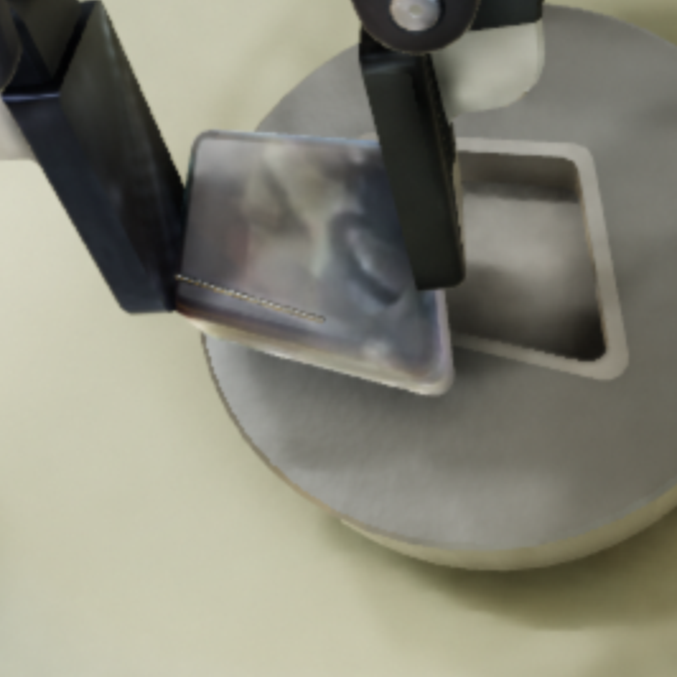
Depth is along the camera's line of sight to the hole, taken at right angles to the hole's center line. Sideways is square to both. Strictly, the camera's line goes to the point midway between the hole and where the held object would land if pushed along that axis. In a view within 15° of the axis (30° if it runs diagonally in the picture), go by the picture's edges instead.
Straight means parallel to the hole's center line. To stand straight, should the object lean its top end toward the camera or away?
away

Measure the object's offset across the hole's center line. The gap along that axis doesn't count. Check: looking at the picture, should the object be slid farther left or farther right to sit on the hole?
Farther right

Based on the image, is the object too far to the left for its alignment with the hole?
Yes

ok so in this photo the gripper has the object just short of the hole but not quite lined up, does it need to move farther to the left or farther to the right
farther to the right
